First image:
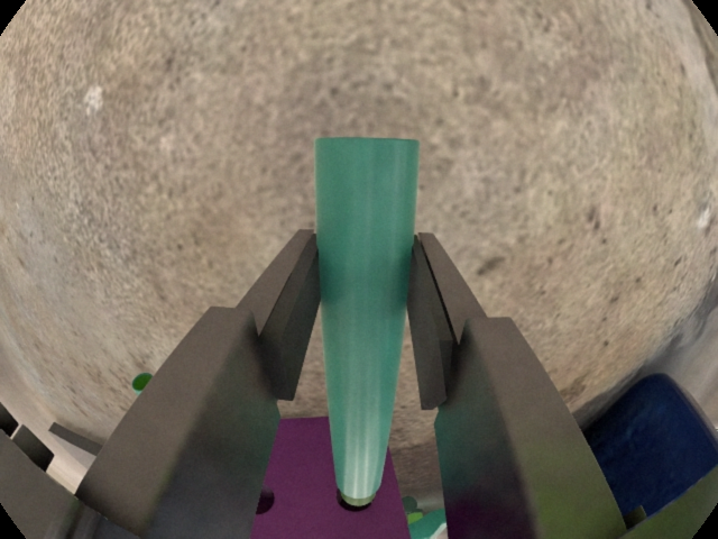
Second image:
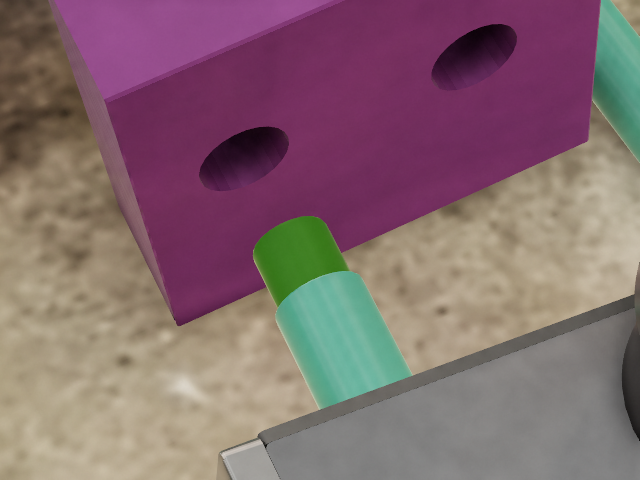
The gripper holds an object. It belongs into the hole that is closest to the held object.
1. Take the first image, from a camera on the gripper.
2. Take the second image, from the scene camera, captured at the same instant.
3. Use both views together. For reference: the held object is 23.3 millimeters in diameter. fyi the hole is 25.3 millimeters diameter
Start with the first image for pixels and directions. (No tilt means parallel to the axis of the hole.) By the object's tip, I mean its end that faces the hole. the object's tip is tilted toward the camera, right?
yes

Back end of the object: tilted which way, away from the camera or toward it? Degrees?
Away from the camera, 2°

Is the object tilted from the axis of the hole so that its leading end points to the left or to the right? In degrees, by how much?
1° left

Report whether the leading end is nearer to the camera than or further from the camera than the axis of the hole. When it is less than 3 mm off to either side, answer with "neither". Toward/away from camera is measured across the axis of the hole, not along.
Nearer

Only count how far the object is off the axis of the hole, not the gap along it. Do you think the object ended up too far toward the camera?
Yes

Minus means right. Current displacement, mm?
-1.9 mm
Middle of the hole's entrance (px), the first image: (355, 494)
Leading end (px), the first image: (358, 491)
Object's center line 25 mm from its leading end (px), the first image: (358, 474)
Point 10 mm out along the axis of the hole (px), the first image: (355, 490)
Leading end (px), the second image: (288, 239)
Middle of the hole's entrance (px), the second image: (244, 159)
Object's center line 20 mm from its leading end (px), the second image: (322, 305)
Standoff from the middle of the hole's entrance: 0.0312 m
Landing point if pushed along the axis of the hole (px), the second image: (237, 144)
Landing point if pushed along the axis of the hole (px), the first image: (358, 505)
